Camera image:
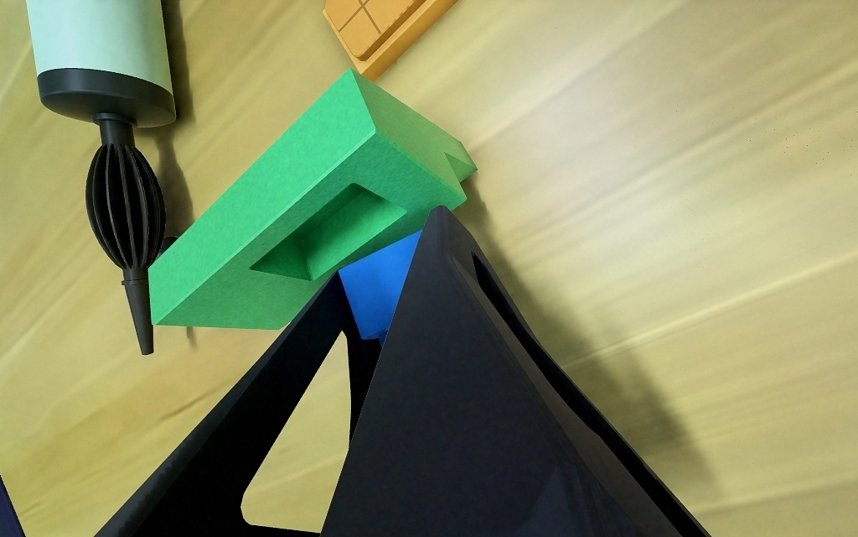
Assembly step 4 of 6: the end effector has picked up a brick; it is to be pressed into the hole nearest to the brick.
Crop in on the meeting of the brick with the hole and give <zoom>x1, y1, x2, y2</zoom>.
<zoom>190, 20, 570, 400</zoom>
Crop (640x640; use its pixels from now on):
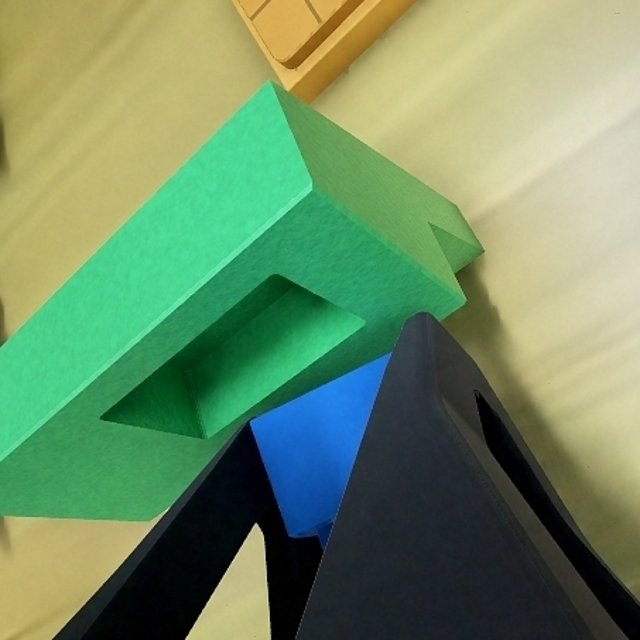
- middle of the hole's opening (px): (235, 369)
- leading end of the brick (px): (353, 389)
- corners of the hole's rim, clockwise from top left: (96, 419), (274, 272), (368, 322), (206, 439)
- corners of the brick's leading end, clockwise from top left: (247, 421), (431, 332), (449, 359), (289, 436)
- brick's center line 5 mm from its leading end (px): (364, 416)
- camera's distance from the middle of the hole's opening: 9.6 cm
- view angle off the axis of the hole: 58.0 degrees
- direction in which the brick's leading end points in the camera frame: [-0.37, -0.89, 0.26]
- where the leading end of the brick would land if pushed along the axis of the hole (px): (345, 369)
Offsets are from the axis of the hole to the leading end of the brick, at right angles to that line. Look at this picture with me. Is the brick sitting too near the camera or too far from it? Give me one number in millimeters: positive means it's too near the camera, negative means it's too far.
-10.2 mm
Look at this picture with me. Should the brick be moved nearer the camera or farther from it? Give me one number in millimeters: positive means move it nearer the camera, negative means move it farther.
+10.2 mm
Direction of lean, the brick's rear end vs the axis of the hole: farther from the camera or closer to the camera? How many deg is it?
8.0 degrees farther
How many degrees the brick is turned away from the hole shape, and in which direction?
15.1° clockwise
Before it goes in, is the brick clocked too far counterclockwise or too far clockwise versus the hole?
clockwise
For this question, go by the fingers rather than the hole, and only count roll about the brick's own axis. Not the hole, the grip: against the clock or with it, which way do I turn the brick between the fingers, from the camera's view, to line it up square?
against
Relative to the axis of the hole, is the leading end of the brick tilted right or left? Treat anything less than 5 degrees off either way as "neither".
neither
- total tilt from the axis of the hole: 8.1 degrees
